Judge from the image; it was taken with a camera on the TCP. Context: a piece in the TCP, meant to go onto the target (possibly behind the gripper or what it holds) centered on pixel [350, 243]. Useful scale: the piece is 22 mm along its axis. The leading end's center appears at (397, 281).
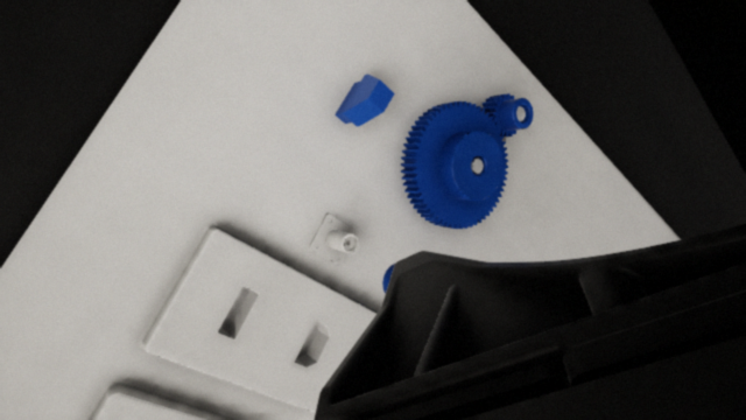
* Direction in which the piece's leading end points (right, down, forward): [-0.55, -0.04, 0.83]
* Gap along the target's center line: 32 mm
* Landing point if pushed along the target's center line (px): (354, 266)
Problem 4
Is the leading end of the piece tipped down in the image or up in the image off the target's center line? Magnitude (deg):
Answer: Down, 2 degrees
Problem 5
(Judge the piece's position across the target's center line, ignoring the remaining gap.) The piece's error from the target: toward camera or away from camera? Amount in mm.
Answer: Away from camera, 5 mm.
